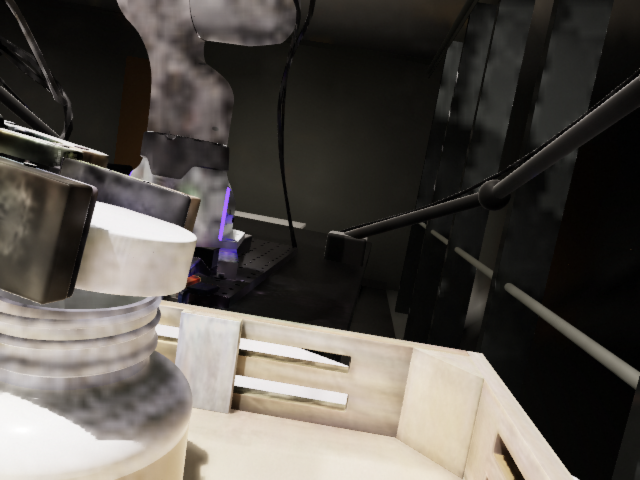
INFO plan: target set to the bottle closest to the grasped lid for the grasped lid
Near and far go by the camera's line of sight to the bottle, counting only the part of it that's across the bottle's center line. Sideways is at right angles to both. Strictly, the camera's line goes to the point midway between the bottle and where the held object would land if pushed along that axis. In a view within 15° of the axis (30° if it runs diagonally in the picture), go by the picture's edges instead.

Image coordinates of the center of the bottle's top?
(78, 287)

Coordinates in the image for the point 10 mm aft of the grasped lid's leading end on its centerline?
(105, 222)

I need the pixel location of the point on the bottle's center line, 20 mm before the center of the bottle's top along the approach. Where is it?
(86, 198)

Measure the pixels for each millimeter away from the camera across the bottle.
1.3

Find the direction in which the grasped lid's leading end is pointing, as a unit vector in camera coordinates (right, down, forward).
[-0.28, 0.96, 0.08]

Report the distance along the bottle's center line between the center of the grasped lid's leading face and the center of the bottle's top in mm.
5.6 mm

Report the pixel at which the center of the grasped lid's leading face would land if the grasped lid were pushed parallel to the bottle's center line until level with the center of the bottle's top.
(92, 290)

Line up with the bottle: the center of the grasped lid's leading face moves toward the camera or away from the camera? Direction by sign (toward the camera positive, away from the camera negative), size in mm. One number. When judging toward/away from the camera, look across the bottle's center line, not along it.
-2.3

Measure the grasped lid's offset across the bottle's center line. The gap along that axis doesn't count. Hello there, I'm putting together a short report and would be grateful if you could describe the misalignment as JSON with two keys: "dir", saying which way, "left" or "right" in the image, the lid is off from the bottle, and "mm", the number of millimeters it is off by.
{"dir": "right", "mm": 2.7}

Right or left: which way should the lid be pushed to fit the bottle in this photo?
It should be pushed to the left.

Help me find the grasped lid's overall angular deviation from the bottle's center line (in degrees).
8.4
